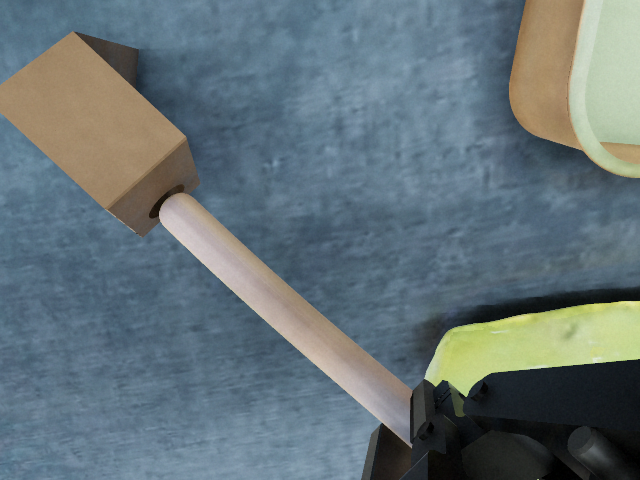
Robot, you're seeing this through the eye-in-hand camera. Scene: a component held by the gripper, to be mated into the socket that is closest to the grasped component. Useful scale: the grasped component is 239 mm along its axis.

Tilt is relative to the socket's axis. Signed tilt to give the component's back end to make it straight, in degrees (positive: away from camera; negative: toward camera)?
+8°
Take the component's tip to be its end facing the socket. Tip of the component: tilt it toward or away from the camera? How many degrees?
Toward, 8°
